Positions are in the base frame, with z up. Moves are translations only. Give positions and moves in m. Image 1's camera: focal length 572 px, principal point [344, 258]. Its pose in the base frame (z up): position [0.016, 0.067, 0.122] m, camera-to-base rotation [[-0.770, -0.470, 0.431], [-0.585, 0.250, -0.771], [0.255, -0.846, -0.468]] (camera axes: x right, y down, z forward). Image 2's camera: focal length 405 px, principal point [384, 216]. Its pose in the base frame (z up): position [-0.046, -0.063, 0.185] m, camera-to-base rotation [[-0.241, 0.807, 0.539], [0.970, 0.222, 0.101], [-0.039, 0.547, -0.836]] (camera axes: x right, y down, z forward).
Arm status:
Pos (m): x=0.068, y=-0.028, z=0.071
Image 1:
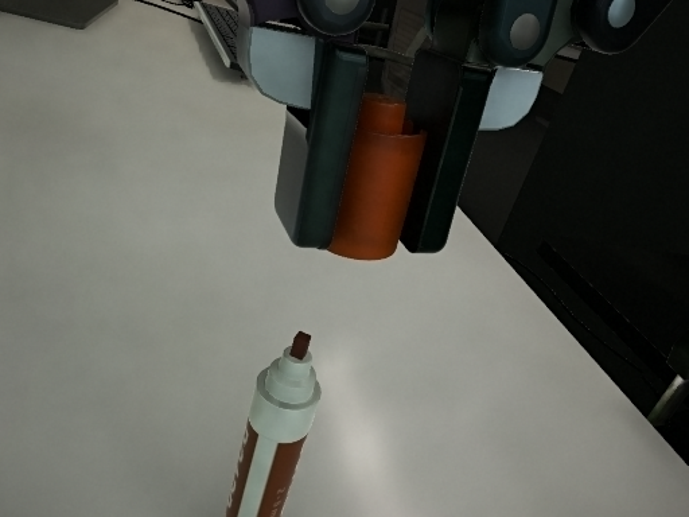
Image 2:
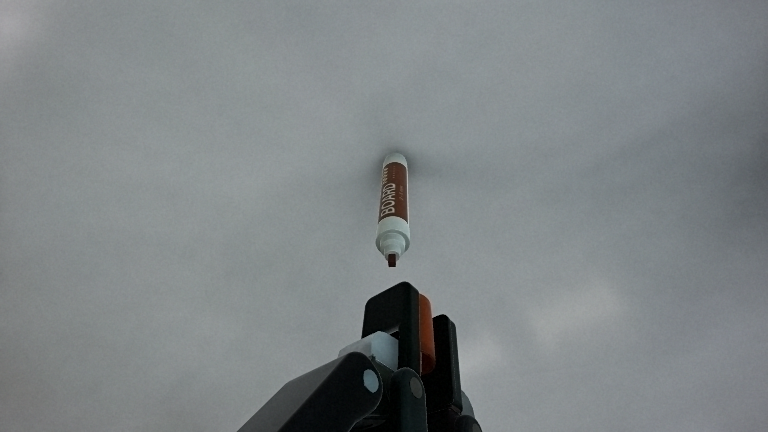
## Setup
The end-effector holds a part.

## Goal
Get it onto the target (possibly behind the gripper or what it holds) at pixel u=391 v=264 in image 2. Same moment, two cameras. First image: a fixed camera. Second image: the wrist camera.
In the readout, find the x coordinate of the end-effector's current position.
0.068 m

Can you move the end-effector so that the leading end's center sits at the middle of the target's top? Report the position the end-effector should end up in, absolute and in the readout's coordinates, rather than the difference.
x=0.077, y=-0.033, z=0.037

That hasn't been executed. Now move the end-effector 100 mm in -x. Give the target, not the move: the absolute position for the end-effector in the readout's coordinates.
x=-0.032, y=-0.028, z=0.071
